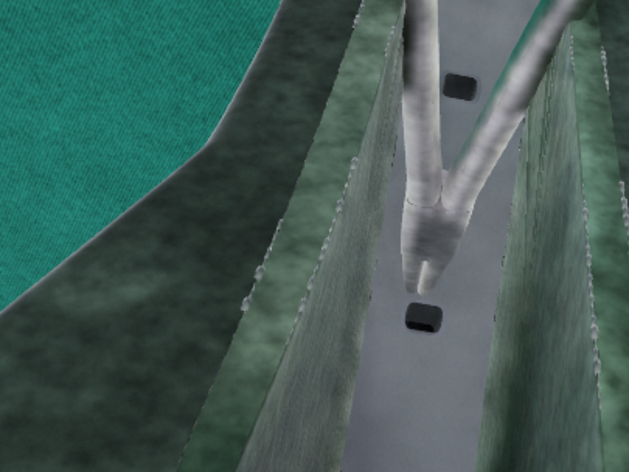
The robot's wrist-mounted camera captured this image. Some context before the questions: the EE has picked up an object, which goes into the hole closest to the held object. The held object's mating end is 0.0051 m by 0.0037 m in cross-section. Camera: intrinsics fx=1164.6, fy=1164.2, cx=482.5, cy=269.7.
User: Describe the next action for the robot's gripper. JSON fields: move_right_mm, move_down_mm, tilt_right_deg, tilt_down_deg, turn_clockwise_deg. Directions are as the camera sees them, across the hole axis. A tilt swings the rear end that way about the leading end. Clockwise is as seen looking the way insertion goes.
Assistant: {"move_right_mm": 3.6, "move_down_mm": -3.0, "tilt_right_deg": 2, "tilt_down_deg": 0, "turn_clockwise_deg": 0}
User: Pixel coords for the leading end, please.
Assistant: [417, 288]
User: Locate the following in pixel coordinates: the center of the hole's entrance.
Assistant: [423, 317]
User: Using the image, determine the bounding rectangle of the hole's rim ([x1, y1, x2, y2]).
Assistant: [404, 302, 442, 332]
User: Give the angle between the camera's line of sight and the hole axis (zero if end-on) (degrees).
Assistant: 15°
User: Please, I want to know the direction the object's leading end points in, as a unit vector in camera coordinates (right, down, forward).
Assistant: [-0.12, 0.28, 0.95]
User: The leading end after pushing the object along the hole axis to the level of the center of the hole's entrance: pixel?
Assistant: [400, 335]
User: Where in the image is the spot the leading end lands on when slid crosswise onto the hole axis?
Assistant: [444, 268]
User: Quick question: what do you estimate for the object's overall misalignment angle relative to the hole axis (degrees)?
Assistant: 2°
